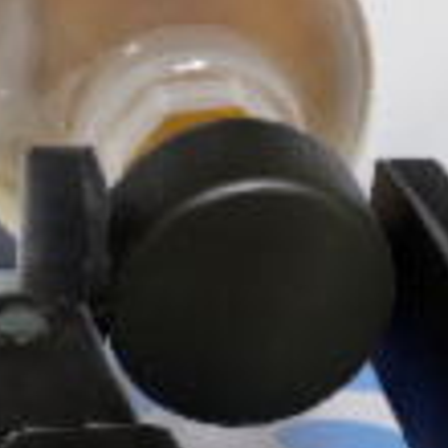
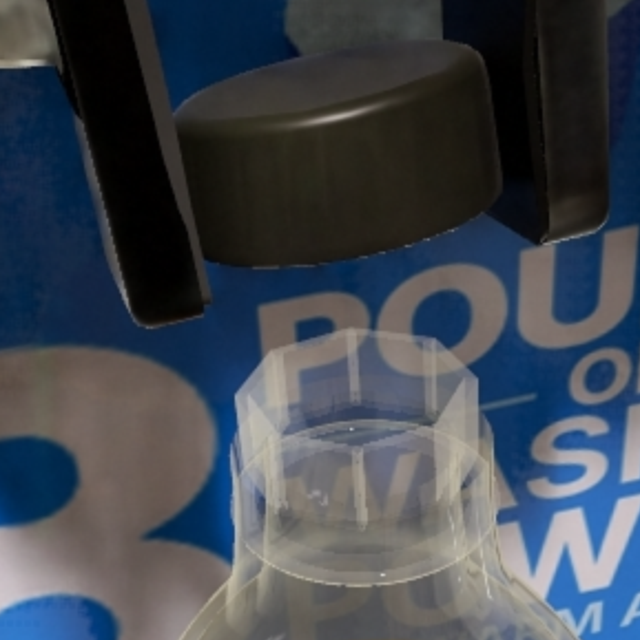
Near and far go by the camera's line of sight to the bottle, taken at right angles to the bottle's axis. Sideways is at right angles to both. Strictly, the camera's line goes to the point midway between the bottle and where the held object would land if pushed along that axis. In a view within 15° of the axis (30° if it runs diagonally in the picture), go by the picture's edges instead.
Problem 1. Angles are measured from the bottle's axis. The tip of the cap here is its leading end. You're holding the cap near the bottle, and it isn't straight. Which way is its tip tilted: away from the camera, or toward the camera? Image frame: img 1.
toward
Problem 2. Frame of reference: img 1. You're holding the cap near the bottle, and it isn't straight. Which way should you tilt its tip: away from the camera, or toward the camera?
away
